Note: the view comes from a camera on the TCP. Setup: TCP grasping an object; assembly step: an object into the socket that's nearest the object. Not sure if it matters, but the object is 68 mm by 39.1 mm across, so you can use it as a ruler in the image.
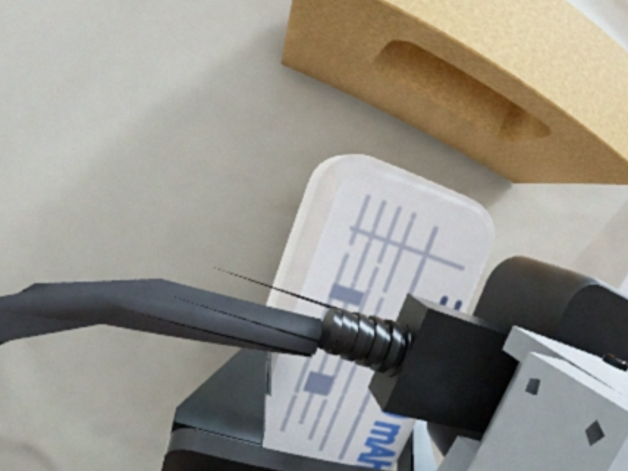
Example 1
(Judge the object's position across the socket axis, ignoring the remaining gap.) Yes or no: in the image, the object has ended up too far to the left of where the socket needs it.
Yes
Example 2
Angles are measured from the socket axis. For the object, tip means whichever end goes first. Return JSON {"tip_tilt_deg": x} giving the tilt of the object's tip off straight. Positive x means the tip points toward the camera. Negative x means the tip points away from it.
{"tip_tilt_deg": 4.5}
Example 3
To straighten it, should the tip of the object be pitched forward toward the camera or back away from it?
The tip should be pitched back away from the camera.
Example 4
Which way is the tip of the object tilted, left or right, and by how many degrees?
Left, 3.1 degrees
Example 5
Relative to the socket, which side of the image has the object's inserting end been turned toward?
Left
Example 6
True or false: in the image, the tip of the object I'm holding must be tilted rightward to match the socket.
True
